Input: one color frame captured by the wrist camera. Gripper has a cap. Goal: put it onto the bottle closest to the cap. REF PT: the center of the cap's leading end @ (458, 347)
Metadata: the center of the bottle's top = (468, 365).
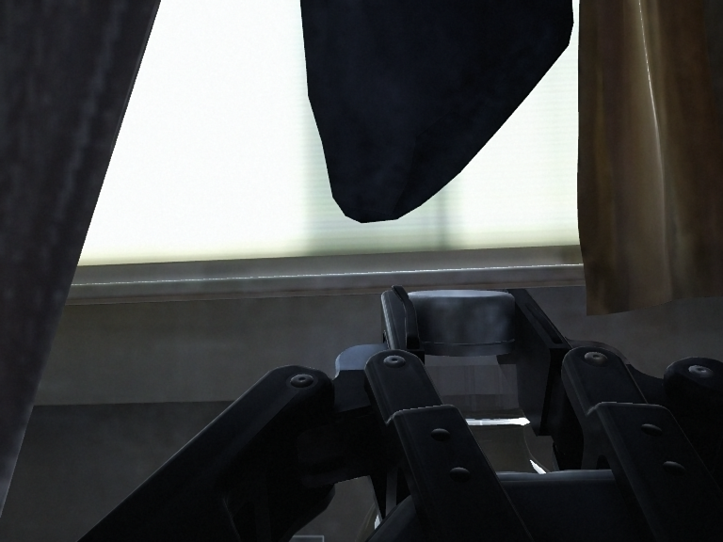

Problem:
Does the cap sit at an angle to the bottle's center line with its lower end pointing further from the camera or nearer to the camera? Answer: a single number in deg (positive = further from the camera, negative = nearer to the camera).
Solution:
10
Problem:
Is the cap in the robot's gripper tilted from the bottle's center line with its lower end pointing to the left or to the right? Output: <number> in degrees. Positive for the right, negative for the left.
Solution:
-2
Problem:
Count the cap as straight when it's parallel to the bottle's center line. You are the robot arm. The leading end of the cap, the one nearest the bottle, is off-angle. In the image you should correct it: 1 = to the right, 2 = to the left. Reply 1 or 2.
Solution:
1
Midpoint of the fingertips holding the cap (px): (451, 322)
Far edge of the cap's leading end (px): (458, 340)
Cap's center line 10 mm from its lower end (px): (458, 309)
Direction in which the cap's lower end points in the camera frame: [0.01, 1.00, 0.03]
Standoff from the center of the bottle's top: 4 mm
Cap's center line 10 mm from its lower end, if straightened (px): (456, 309)
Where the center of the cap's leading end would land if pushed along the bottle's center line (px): (459, 365)
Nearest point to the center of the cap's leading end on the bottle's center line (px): (468, 347)
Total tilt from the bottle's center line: 11 degrees
